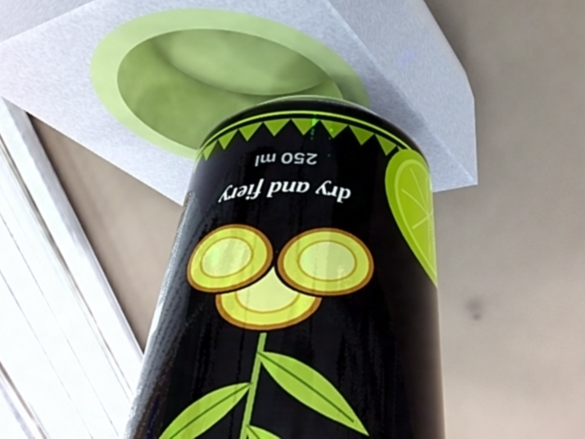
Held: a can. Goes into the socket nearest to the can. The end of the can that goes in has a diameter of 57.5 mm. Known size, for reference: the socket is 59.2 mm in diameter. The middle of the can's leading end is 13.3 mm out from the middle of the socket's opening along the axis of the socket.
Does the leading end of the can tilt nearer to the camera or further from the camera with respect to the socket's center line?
Further
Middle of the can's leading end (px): [314, 158]
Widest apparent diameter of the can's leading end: 188 px
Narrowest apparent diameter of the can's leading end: 119 px
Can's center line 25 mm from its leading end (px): [306, 244]
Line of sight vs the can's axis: 50.9°
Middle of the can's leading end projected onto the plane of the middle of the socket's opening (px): [319, 114]
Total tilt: 9.8°
